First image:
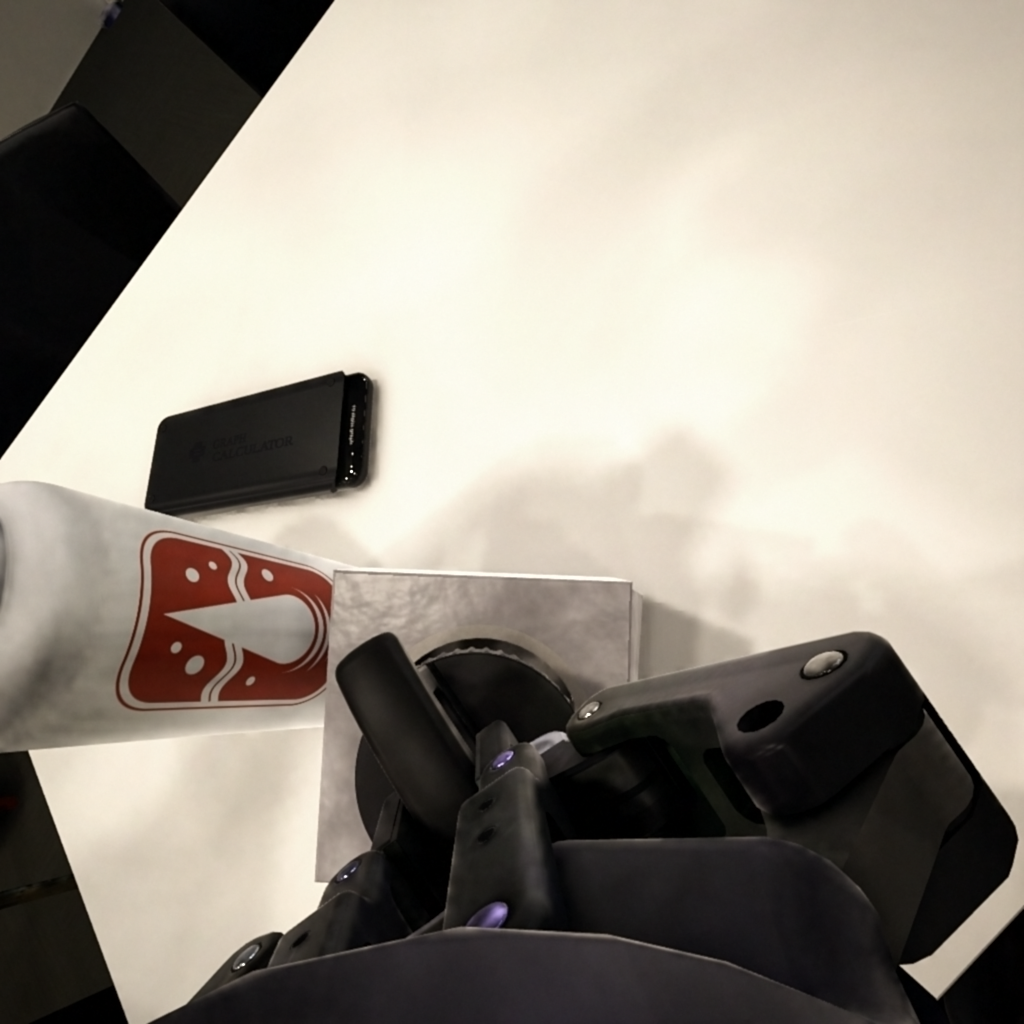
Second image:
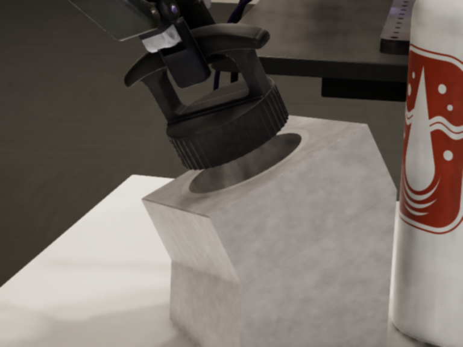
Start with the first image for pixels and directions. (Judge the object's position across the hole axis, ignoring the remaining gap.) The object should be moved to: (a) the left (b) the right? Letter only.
b
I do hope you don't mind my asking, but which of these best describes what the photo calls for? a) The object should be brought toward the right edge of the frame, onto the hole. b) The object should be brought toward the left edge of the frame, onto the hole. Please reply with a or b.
a
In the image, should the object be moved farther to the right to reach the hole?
Yes
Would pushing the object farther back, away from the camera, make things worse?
No
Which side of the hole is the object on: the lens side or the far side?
the lens side
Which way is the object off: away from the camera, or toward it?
toward
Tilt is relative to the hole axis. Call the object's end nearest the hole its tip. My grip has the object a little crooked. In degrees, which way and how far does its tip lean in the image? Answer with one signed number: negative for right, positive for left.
2°
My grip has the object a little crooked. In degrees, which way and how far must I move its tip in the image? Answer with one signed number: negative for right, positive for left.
-2°
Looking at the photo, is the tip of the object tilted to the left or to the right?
To the left.
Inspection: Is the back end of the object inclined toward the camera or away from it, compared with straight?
The back end is inclined 4° toward the camera.
